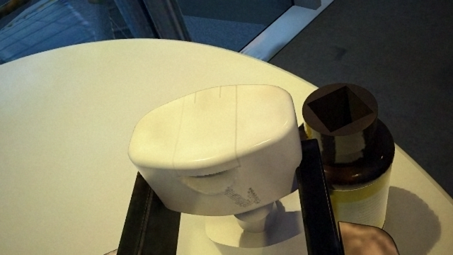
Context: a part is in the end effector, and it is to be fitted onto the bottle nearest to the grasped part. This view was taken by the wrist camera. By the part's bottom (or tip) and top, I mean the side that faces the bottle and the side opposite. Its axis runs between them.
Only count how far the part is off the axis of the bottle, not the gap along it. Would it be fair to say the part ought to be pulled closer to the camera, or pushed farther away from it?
pushed

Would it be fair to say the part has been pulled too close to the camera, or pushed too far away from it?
pulled

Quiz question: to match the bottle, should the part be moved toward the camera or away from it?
Away from it

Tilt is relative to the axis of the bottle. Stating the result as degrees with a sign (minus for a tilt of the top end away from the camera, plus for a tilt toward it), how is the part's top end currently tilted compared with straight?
-4°
